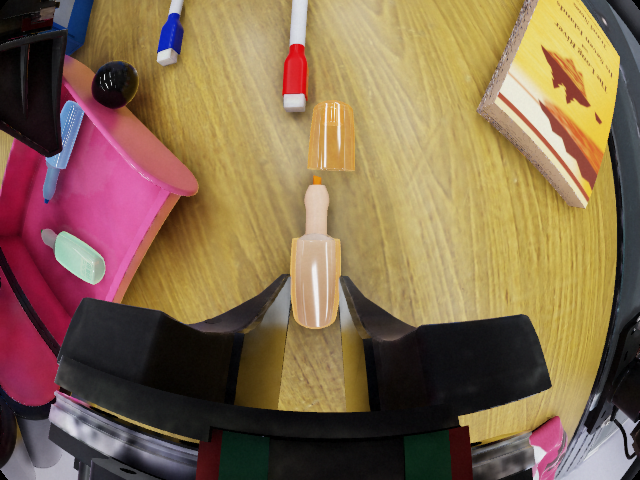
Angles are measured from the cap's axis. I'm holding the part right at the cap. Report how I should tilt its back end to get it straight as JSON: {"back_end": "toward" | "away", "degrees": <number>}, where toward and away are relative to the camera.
{"back_end": "away", "degrees": 5}
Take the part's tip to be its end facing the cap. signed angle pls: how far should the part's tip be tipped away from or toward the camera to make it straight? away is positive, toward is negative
-5°
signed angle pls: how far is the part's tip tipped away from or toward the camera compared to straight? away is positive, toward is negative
+5°
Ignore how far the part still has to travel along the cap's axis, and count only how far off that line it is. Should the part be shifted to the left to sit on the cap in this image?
No
